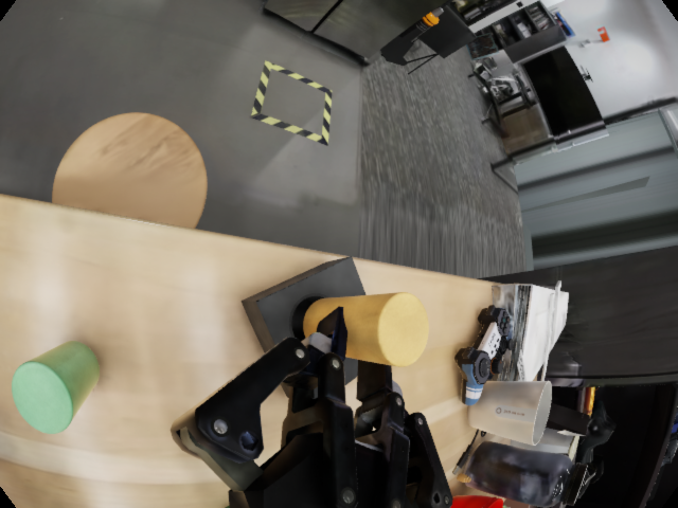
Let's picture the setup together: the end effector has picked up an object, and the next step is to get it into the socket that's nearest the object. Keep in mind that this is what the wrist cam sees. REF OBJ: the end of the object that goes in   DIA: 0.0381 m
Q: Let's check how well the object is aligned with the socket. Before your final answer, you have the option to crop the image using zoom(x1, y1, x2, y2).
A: zoom(280, 240, 440, 400)
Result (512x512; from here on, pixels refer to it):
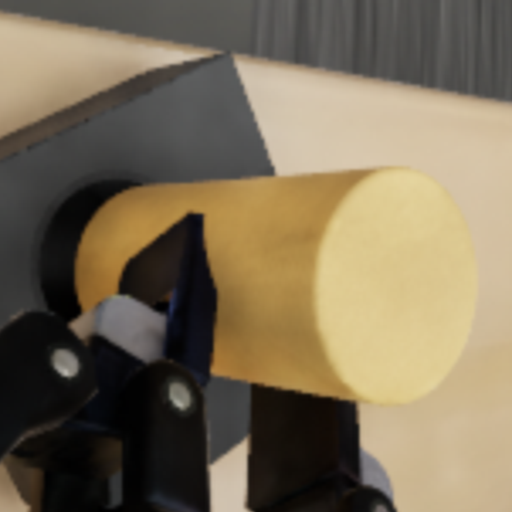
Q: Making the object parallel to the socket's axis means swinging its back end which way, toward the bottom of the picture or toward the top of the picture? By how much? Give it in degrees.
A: Down, 1°
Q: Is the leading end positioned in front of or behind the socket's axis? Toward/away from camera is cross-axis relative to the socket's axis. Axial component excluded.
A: Behind
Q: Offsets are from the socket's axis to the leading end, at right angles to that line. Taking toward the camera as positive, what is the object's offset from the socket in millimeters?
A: -4.3 mm
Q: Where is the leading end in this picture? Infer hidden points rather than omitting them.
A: (149, 271)
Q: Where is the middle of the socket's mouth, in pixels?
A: (117, 265)
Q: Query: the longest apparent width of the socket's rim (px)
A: 172 px
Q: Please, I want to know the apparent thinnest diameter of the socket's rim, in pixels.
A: 150 px
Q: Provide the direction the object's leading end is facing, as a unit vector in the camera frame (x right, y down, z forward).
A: [-0.57, 0.16, 0.80]
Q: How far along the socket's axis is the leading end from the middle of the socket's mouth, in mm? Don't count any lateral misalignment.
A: 6.6 mm
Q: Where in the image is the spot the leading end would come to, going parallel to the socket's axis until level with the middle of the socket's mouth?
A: (133, 269)
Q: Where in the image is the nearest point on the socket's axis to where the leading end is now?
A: (133, 267)
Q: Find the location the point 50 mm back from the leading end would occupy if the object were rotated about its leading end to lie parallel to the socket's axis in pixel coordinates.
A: (303, 287)
